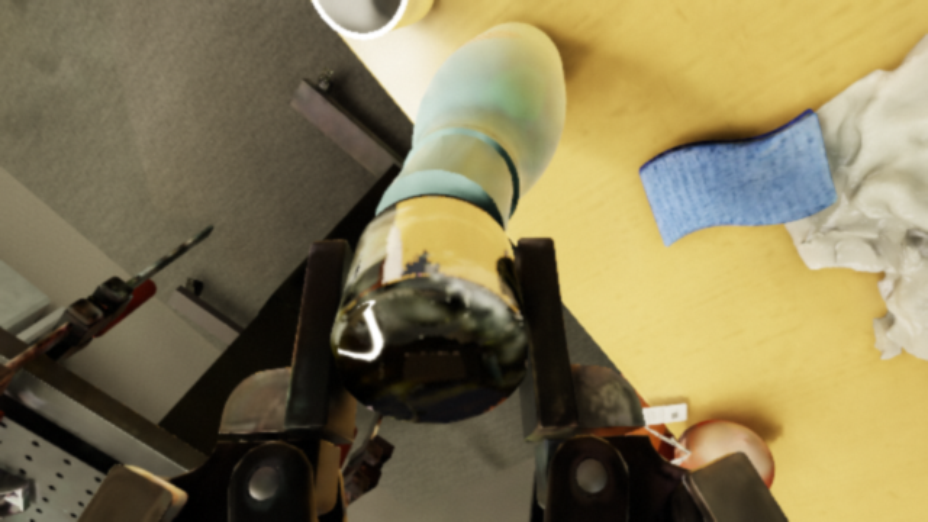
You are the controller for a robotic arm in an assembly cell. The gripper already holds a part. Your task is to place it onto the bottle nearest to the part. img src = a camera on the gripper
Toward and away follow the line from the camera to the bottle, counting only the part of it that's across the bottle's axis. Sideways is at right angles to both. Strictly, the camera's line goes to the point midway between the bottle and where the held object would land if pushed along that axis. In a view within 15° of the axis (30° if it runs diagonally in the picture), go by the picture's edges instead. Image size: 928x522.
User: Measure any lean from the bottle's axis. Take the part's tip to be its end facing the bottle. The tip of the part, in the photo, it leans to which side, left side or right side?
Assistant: left
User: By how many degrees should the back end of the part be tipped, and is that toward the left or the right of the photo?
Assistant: 12.8°, toward the left.
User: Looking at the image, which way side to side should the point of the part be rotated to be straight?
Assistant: Right
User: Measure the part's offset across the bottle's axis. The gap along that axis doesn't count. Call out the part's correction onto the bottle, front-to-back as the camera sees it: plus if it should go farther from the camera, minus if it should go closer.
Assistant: -5.2 mm
